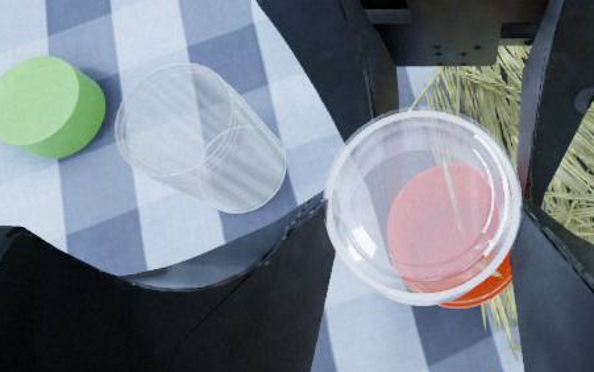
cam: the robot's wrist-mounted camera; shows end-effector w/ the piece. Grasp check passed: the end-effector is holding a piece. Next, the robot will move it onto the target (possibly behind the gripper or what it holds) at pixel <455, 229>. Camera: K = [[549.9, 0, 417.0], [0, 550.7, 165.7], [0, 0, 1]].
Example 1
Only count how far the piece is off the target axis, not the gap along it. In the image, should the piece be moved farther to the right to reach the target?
Yes
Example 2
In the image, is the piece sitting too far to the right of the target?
No
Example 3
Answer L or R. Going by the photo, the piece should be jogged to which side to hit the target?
R
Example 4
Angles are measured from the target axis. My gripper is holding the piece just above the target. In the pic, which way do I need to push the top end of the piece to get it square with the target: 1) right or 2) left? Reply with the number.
2
